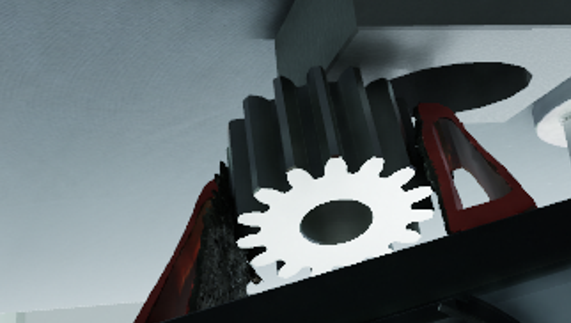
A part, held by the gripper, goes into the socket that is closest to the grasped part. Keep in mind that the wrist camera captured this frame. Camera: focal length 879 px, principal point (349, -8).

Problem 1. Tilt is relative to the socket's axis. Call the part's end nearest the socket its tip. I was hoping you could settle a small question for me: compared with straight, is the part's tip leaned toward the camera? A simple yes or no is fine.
No

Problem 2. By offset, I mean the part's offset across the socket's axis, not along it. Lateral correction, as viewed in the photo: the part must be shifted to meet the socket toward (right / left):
Right

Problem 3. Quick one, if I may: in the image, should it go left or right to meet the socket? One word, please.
right

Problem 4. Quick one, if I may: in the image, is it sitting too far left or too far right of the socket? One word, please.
left

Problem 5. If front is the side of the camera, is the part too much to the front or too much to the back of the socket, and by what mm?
Too much to the front, 21.5 mm.

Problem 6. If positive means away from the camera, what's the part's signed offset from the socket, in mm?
-21.5 mm

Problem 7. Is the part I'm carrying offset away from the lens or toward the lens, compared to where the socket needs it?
It's offset toward the lens.

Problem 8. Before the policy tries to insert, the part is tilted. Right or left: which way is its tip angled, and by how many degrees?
Left, 6 degrees

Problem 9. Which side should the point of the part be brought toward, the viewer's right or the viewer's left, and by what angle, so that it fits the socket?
The viewer's right, 6°
